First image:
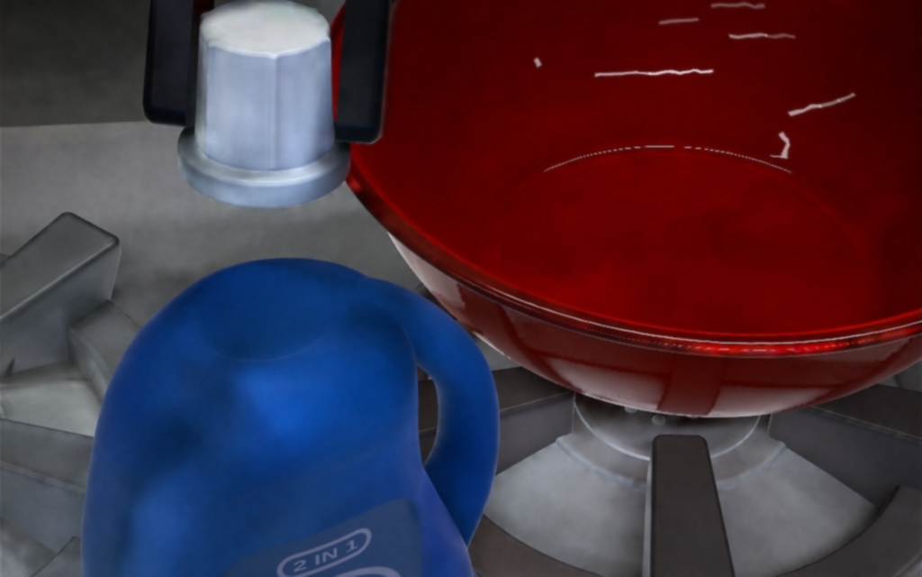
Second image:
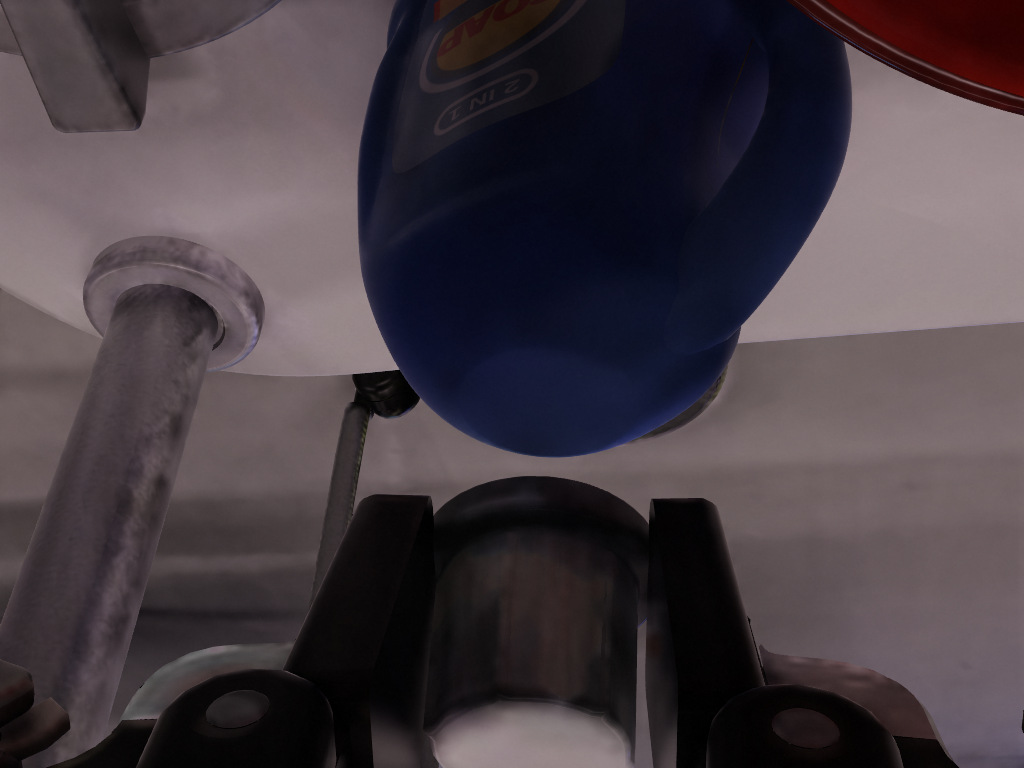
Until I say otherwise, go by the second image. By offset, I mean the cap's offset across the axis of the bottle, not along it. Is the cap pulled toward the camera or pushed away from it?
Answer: pulled

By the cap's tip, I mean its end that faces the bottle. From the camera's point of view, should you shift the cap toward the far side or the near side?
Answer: The far side

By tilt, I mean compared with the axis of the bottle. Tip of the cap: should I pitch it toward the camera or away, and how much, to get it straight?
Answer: Toward, 9°

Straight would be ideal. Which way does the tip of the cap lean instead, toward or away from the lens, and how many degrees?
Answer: Away from the lens, 9°

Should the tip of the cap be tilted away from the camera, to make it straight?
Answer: No
